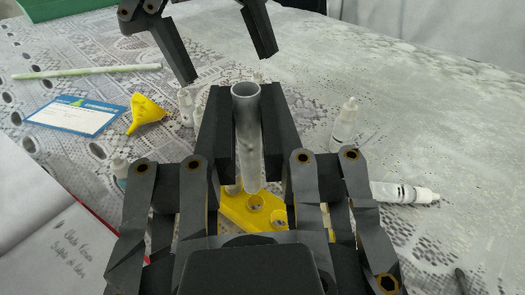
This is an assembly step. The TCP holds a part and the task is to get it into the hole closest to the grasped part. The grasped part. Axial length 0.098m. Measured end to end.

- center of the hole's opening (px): (255, 202)
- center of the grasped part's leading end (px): (252, 188)
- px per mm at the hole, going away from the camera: 0.9
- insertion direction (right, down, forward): [0.01, 0.70, 0.72]
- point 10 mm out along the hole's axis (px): (255, 196)
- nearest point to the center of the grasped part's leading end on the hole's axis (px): (254, 184)
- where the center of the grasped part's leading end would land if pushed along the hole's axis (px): (253, 206)
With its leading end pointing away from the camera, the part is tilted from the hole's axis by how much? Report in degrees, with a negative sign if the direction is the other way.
1
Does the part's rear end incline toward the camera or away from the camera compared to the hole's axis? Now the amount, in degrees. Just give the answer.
toward, 1 degree
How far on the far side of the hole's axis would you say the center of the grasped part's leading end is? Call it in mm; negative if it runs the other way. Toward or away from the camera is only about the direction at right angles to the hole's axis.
-4.4
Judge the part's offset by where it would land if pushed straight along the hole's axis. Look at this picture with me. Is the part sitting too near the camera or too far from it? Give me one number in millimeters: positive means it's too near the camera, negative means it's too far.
+4.4 mm
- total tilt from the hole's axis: 1 degree
